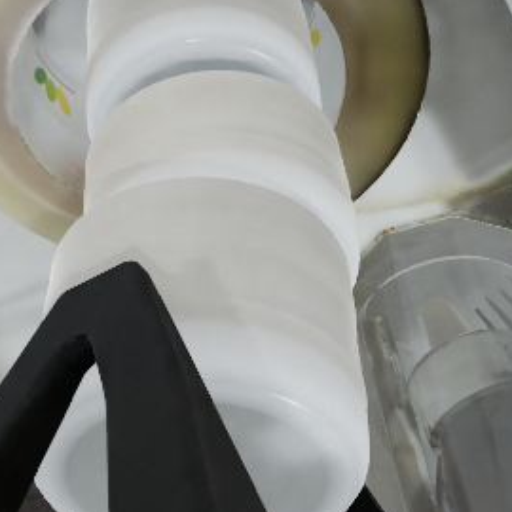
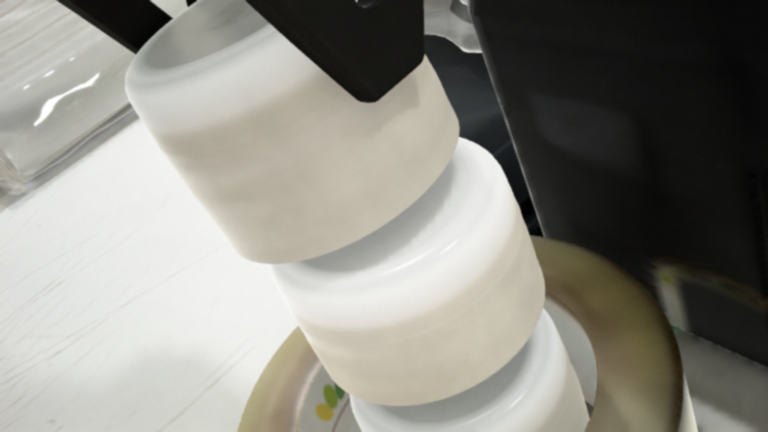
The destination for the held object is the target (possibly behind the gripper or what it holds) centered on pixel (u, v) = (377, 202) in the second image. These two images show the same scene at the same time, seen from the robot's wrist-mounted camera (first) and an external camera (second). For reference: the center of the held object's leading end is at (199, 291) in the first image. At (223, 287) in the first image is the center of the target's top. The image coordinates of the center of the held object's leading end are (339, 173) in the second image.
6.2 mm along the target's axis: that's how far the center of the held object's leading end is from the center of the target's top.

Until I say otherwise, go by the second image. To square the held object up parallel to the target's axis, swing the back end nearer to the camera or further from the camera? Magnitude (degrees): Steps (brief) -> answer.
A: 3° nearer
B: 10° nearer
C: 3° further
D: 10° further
Leading end at (339, 173)
30 mm back along its center line: (266, 50)
If it were straight, that would be at (277, 48)
The difference has a component of 2.9 px further from the camera
At about 1.88 px/mm, that's 2.9 / 1.88 = 1.5 mm
Its back end leans asin(1.5 / 30) = 3° that way, so its leading end points nearer to the camera
=> A
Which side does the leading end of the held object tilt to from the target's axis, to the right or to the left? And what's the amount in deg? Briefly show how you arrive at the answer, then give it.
Leading end at (339, 173)
30 mm back along its center line: (266, 50)
If it were straight, that would be at (277, 48)
The difference has a component of 10.4 px to the left
At about 5.34 px/mm, that's 10.4 / 5.34 = 1.9 mm
Its back end leans asin(1.9 / 30) = 4° that way, so its leading end points to the right
=> Right, 4°
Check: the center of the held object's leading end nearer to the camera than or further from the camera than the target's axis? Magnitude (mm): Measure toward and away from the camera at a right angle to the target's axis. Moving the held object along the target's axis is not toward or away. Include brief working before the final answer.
The second image: leading end at (339, 173), target at (377, 202)
The first image: leading end at (199, 291), target at (223, 287)
Let g be the gap along the axis, d the offset away from the second image's camera, and s the offset to the right in the second image
s ≈ -4.4 mm
In the second image it looks 8.9 mm out along the axis: 0.84 g + 0.54 d + 0.01 s = 8.9
In the first image it looks 0.2 mm out along the axis: 0.76 g - 0.65 d = 0.2
Solving: g = 6.2 mm, d = 6.9 mm
=> Further, 6.9 mm
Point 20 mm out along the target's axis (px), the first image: (231, 374)
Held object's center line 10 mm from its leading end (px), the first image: (198, 333)
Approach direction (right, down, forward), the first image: [-0.01, -0.72, 0.70]
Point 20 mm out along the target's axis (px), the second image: (339, 123)
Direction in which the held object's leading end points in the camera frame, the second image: [0.43, 0.74, 0.52]
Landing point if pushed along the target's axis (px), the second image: (351, 196)
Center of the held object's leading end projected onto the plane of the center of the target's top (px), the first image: (197, 265)
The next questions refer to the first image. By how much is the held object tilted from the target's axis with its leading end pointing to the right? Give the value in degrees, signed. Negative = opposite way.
4
